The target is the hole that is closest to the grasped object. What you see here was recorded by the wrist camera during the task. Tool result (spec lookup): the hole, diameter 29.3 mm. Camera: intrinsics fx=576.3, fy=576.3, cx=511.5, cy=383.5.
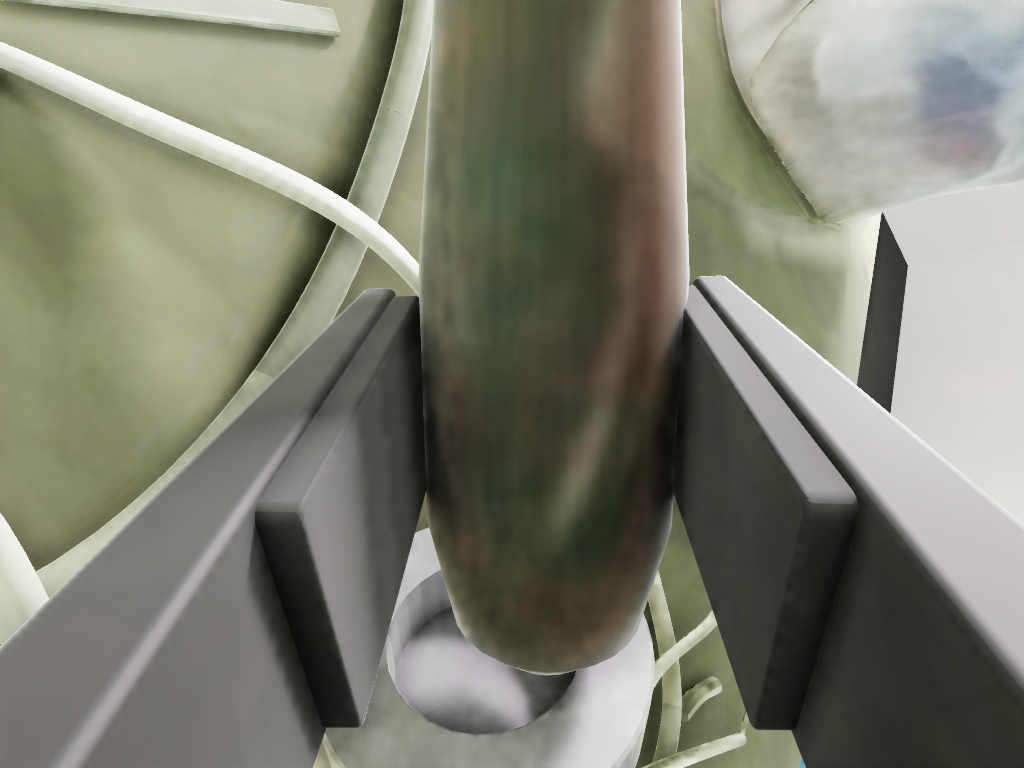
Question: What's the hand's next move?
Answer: Swing the grasped object's tail end 15° nearer to the camera, pivoting on its leading end. Shift the grasped object 0.009 m to the left and 0.003 m further from the camera. Then push it straight in.
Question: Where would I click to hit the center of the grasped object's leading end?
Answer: (545, 643)
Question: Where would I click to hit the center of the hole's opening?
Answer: (484, 634)
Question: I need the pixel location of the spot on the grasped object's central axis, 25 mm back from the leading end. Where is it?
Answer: (548, 486)
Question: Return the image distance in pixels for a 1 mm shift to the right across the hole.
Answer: 6.6
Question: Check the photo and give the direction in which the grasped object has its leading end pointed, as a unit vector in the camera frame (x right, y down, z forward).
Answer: [0.00, 0.96, 0.28]
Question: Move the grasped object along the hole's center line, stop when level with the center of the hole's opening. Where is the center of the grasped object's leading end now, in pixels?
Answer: (544, 654)
